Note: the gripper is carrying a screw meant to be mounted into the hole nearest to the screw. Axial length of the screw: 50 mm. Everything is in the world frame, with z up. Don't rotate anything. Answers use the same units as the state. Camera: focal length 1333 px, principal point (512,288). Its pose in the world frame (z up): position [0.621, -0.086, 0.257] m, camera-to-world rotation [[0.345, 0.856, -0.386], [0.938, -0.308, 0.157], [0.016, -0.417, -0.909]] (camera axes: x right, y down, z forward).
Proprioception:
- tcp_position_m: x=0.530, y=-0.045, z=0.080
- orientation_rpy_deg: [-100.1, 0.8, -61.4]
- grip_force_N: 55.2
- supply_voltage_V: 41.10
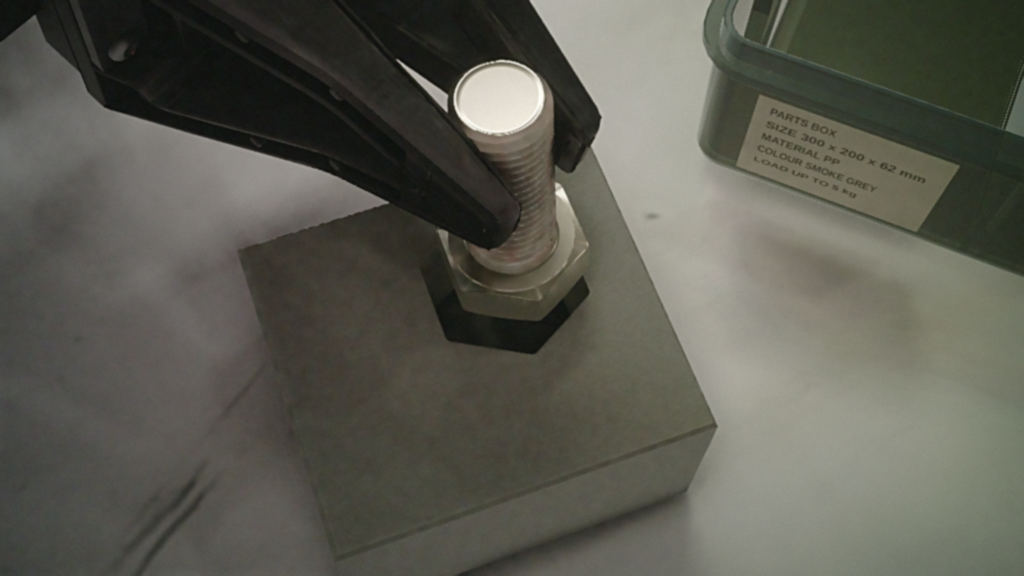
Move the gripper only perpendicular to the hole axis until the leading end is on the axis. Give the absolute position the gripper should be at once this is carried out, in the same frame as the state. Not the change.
x=0.531, y=-0.047, z=0.080
